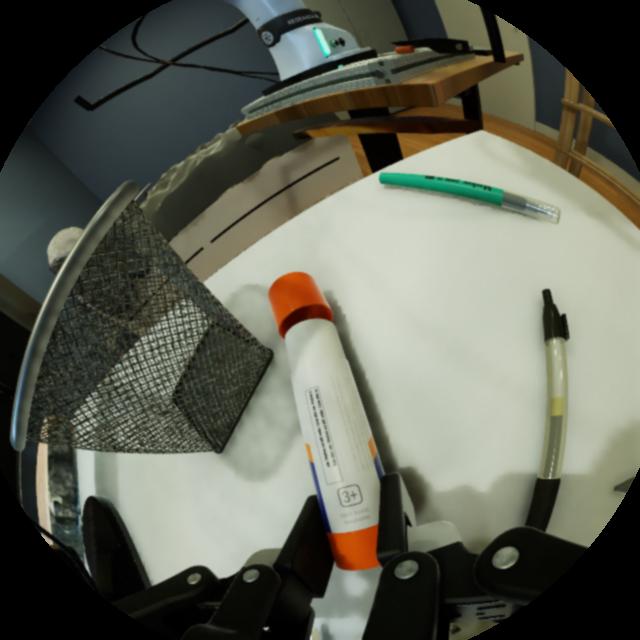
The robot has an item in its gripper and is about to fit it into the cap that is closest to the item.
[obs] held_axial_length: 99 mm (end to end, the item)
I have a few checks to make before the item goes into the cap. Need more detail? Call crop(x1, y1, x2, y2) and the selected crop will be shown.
crop(190, 190, 510, 510)
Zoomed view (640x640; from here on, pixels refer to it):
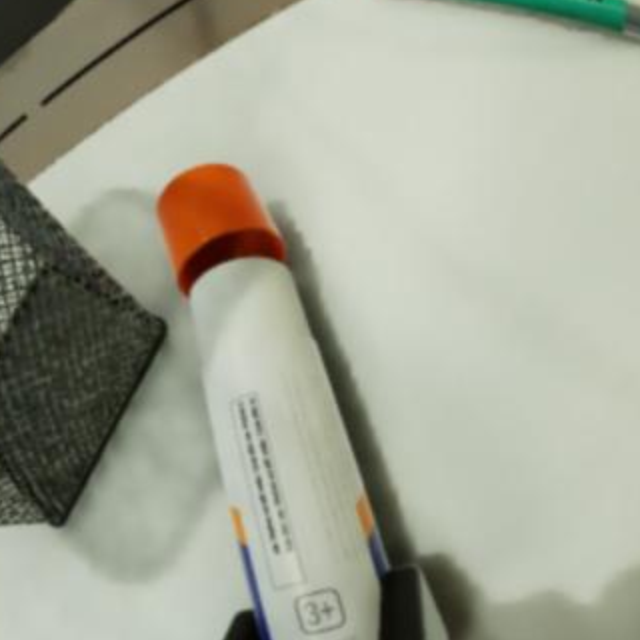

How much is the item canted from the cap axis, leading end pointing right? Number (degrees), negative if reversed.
7.2

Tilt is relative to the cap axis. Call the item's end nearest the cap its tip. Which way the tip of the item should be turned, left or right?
It should be turned to the left.

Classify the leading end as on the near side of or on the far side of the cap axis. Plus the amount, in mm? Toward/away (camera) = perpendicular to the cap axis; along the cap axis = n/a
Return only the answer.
2.8 mm to the far side

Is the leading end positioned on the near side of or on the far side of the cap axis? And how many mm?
2.8 mm to the far side
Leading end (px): (241, 291)
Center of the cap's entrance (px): (232, 269)
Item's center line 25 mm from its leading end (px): (266, 385)
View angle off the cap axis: 53.3 deg
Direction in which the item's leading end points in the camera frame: [-0.23, -0.76, 0.61]

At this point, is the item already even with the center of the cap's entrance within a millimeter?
No
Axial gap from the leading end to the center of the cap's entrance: 4.8 mm
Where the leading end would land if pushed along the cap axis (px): (235, 276)
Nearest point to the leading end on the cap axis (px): (239, 284)
